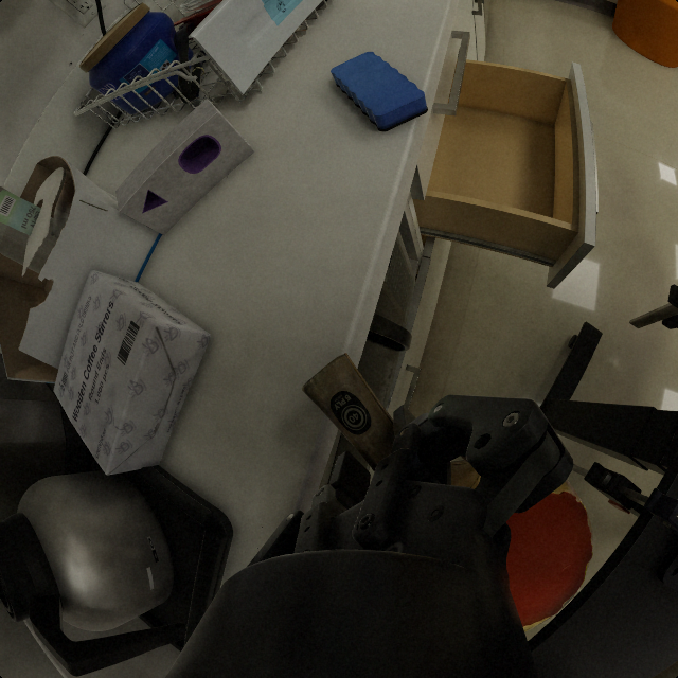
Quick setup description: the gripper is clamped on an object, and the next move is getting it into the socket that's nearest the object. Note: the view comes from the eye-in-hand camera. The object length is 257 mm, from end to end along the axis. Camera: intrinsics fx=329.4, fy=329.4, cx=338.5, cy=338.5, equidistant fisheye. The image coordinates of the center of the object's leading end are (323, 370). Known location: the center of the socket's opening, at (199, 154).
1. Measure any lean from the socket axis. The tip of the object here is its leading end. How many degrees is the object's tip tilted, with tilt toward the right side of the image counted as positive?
-6°
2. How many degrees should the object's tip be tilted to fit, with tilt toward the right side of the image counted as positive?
6°
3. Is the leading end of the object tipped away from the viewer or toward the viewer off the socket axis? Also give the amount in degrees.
7° toward
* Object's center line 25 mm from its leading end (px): (349, 404)
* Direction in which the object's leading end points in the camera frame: [-0.60, -0.78, 0.16]
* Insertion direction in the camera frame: [-0.51, -0.80, 0.30]
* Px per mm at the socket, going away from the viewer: 0.8
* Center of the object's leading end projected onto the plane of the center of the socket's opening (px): (199, 154)
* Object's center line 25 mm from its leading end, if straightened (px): (345, 406)
